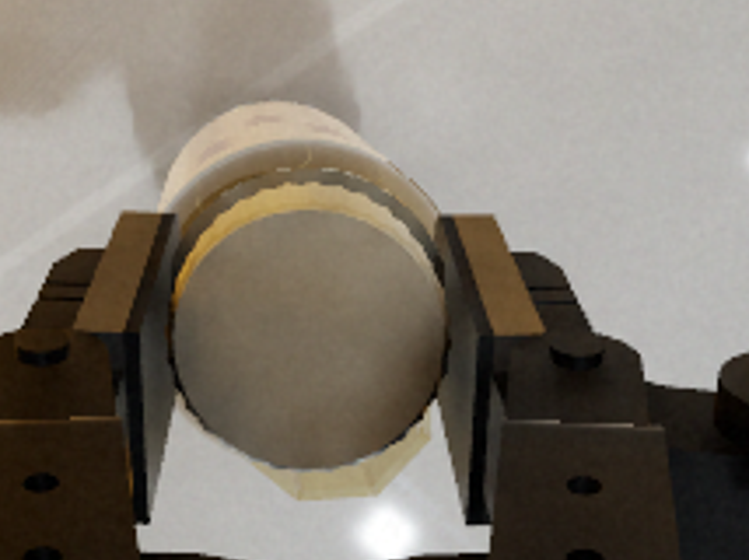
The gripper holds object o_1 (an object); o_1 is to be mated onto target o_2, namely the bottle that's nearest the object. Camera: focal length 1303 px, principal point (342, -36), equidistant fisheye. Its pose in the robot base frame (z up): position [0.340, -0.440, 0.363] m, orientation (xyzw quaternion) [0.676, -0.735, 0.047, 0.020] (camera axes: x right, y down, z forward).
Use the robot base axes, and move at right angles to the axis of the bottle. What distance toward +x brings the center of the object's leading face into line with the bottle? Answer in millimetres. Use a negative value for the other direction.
-15.5
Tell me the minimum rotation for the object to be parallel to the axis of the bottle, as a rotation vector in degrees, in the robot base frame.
[3, 0, 0]
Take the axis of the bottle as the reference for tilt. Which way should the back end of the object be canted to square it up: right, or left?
It should be canted right.
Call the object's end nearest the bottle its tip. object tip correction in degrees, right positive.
-3.4
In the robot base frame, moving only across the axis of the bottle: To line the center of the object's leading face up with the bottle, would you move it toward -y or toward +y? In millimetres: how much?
-y, 2.4 mm
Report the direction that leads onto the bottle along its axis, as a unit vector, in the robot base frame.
[0.00, 0.00, -1.00]
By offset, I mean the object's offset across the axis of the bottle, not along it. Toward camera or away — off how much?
15.7 mm toward the camera.
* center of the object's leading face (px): (307, 307)
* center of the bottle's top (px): (333, 408)
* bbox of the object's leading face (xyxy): [165, 168, 449, 440]
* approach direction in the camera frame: [-0.09, 0.04, 0.99]
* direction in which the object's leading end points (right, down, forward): [-0.03, 0.04, 1.00]
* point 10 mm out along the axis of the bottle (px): (340, 432)
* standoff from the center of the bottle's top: 9.3 mm
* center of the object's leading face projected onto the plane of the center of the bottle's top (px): (302, 291)
